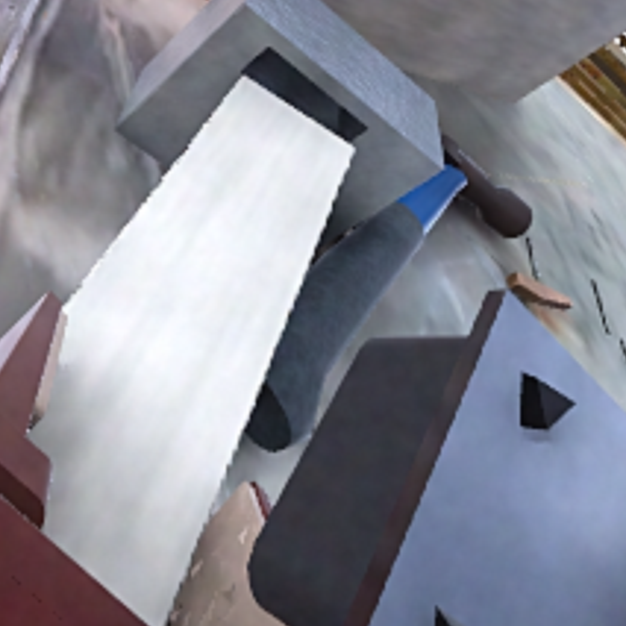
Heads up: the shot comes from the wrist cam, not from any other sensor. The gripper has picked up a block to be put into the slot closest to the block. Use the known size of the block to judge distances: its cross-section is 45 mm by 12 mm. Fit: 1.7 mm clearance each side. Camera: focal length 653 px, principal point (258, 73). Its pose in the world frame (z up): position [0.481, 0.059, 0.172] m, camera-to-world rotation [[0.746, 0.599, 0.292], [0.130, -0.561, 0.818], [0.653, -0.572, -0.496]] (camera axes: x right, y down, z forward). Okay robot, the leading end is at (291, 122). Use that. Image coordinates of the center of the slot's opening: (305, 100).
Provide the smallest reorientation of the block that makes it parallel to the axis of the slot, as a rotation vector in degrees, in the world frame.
[-5, 0, 13]

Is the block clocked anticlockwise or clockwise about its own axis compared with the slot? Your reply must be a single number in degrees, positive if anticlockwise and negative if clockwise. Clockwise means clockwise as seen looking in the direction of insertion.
+15

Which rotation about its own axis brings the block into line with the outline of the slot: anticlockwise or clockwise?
Clockwise

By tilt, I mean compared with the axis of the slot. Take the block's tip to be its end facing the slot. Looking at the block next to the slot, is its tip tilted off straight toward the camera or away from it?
Its tip is tilted off away from the camera.

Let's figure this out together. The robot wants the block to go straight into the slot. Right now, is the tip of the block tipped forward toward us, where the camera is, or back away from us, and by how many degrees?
Back away from us, 4 degrees.

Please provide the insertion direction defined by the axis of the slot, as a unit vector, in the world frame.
[0.00, 1.00, 0.00]

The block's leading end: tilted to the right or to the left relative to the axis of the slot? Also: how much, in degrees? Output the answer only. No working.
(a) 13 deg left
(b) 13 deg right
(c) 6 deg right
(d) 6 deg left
b

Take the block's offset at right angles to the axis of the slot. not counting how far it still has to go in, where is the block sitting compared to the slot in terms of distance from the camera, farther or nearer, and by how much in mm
farther, 2.8 mm

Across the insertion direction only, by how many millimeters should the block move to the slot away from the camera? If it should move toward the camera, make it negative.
-2.8 mm

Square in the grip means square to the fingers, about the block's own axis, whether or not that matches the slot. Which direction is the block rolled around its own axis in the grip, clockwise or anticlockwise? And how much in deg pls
Anticlockwise, 16 deg

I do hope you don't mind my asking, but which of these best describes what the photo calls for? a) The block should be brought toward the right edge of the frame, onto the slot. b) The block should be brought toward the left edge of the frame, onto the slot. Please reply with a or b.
a

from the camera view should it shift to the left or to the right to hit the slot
to the right

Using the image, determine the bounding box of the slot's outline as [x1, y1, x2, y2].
[239, 45, 369, 150]

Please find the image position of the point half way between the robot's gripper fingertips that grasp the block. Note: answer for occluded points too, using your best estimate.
(114, 446)

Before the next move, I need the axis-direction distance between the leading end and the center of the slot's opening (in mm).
9.5 mm

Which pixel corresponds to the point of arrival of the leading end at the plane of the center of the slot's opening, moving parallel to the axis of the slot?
(294, 105)

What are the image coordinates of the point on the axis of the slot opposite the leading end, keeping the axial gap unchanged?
(303, 117)
